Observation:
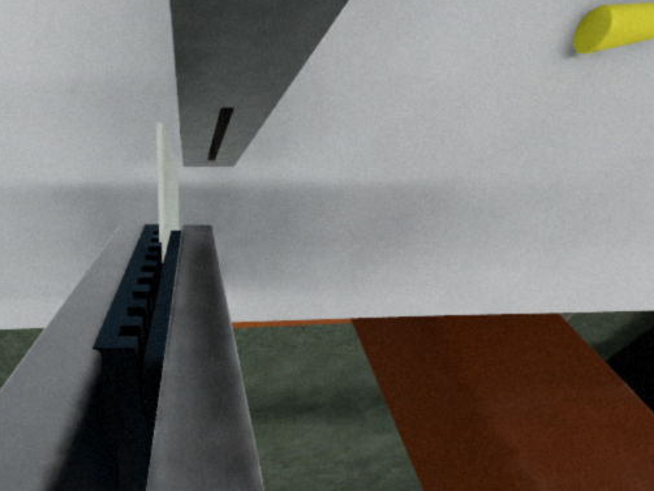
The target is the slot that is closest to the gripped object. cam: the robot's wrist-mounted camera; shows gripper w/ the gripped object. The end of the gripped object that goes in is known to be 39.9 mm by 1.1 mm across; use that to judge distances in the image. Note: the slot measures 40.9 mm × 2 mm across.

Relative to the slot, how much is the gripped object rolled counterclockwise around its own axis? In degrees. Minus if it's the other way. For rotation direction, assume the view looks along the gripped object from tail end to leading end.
2

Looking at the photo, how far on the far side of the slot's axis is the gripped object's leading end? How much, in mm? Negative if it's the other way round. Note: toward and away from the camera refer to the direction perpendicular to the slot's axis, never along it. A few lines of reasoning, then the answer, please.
Leading end at [170, 148], slot at [217, 141]
Gap along the axis ≈ 0.9 mm
Pushed straight in, it lands at [169, 144]
Its miss has a component of 2.6 px away from the camera
Scale that way ≈ 1.17 px/mm
Offset = 2.6 / 1.17 = 2.2 mm
So: 2.2

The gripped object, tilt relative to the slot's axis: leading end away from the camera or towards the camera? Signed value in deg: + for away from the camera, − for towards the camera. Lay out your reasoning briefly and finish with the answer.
If it were straight, the gripped object would be seen about 78° from end-on
It's seen about 80° from end-on
Its tail end leans 80 - 78 = 2° away from the camera, so its leading end points towards the camera
So: -2

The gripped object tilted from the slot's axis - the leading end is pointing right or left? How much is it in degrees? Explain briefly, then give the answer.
Leading end at [170, 148]
10 mm back along its center line: [170, 199]
If it were straight, that would be at [171, 199]
The difference has a component of 0.9 px left
At about 4.69 px/mm, that's 0.9 / 4.69 = 0.2 mm
Its tail end leans asin(0.2 / 10) = 1° that way, so its leading end points right
So: Right, 1 degree

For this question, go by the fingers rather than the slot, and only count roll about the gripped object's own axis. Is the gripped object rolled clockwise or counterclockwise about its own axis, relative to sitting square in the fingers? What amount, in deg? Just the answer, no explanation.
0 degrees
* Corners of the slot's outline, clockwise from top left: [220, 107], [234, 107], [214, 160], [206, 160]
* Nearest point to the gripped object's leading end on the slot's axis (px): [217, 146]
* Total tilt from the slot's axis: 2 degrees
